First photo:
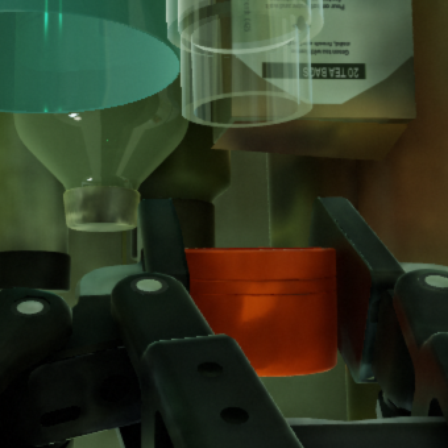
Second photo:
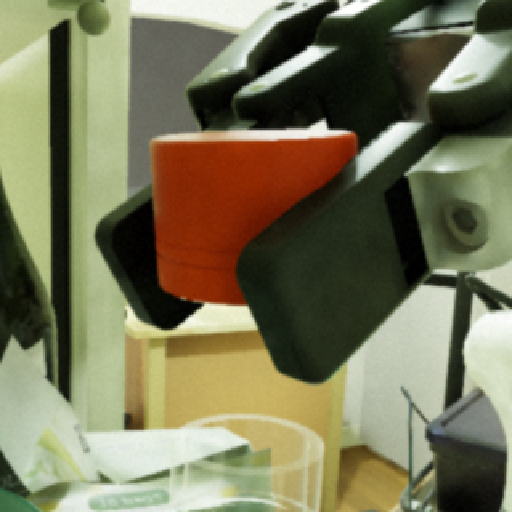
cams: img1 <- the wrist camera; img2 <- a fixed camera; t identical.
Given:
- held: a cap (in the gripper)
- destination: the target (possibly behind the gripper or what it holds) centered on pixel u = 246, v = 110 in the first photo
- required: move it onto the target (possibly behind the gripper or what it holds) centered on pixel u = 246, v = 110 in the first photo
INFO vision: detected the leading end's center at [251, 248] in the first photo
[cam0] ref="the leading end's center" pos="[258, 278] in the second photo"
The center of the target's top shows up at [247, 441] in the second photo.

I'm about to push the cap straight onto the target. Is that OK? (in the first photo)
Not yet. Swing the cap's tail end 7° toward the viewer, pivoting on its leading end. Then slide it straight on.
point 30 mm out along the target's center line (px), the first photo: [250, 258]
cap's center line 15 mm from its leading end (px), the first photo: [253, 325]
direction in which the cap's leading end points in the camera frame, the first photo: [-0.01, -1.00, 0.04]
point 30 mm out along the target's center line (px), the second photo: [256, 267]
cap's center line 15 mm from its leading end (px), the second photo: [255, 184]
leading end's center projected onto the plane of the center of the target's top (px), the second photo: [250, 441]
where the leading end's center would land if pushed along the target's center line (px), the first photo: [247, 110]
